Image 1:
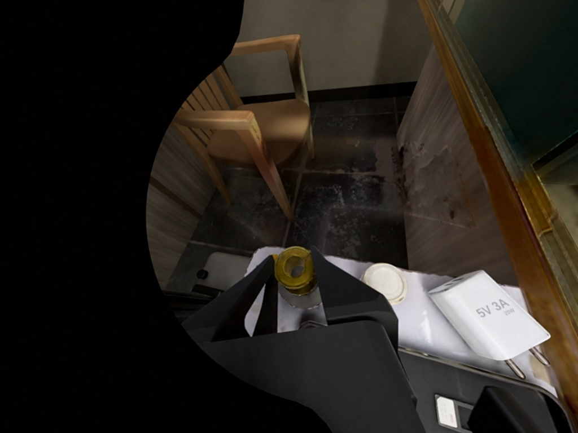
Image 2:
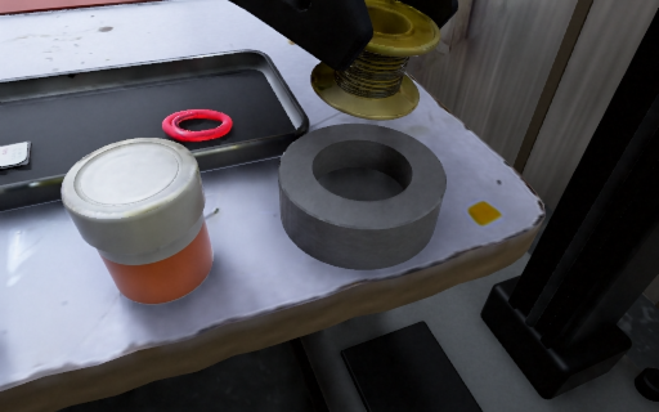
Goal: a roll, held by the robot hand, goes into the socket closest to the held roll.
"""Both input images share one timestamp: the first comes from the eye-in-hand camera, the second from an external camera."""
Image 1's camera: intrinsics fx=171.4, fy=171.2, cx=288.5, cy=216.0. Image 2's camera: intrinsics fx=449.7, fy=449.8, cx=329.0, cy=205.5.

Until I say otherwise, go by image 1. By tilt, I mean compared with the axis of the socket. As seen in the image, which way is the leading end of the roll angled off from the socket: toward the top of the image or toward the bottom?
bottom
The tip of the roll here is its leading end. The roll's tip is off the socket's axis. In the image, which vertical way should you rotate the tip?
Up
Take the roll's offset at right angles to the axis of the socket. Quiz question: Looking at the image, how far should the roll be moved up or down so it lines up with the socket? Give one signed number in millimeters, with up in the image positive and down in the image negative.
+3 mm
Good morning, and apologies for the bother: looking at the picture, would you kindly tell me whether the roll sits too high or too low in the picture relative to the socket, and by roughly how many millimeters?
Too low, by 3 mm
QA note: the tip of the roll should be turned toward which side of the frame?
Left
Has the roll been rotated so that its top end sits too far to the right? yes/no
no
